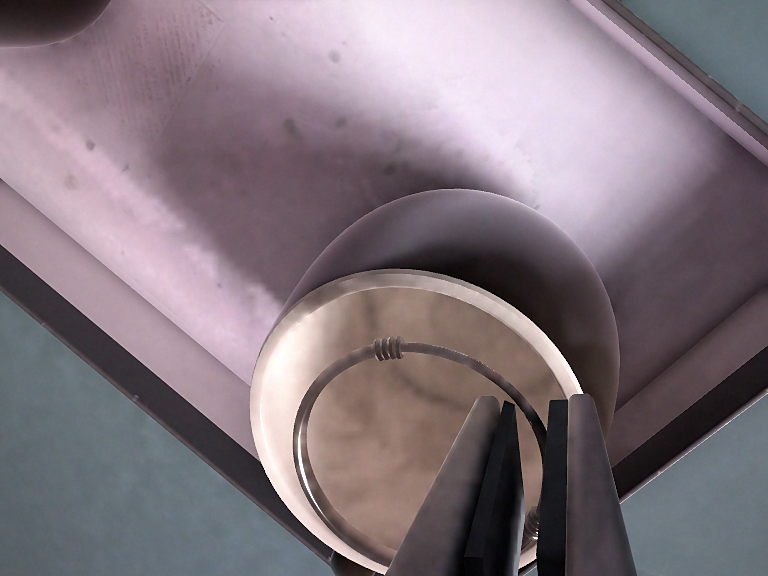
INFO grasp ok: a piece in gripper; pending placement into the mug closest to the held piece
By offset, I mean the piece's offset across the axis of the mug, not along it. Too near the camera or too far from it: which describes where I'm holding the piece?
Too near the camera.
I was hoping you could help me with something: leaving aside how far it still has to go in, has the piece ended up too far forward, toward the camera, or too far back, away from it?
forward
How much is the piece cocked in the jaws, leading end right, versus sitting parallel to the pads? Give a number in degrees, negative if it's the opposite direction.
0
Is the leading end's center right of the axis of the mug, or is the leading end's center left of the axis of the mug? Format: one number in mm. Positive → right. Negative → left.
3.8
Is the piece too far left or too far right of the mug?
right
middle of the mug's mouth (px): x=407, y=440
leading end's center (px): x=423, y=455
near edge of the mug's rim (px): x=467, y=301
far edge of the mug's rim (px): x=358, y=554
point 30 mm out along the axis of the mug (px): x=361, y=539
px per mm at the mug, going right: 5.0
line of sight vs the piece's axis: 36°
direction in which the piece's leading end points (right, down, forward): [0.27, -0.33, 0.91]
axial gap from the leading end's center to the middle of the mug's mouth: 10.8 mm
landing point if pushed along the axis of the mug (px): x=435, y=425
